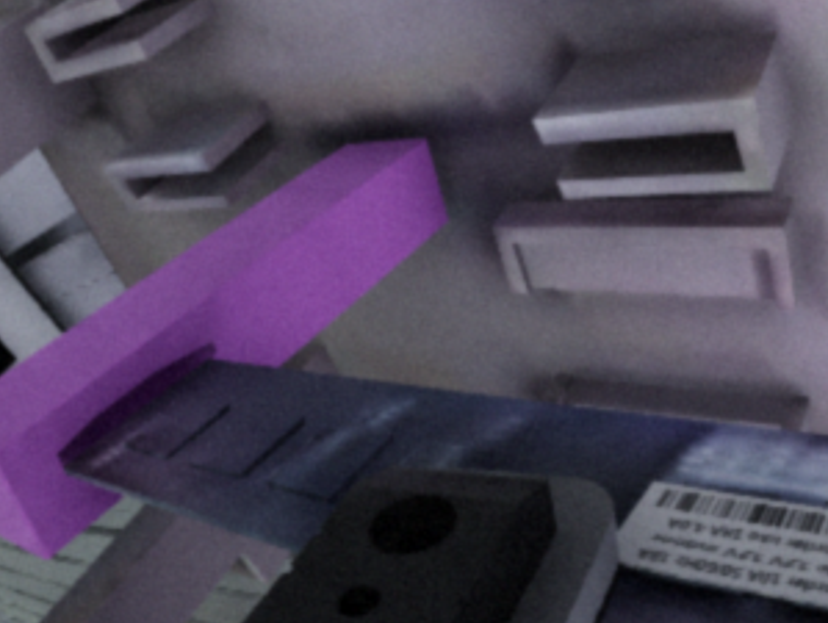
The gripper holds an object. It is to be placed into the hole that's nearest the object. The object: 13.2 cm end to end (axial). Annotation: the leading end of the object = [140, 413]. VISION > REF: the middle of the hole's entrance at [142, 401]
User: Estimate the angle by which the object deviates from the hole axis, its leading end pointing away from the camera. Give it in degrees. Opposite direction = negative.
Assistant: 0

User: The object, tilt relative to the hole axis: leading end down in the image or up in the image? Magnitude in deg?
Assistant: 0°
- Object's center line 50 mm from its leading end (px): [431, 477]
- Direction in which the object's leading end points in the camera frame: [-0.69, -0.06, 0.72]

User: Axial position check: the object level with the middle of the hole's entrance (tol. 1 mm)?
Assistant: Yes
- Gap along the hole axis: 0 mm
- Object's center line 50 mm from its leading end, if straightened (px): [433, 475]
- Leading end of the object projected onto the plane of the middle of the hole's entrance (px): [139, 413]
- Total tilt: 0°
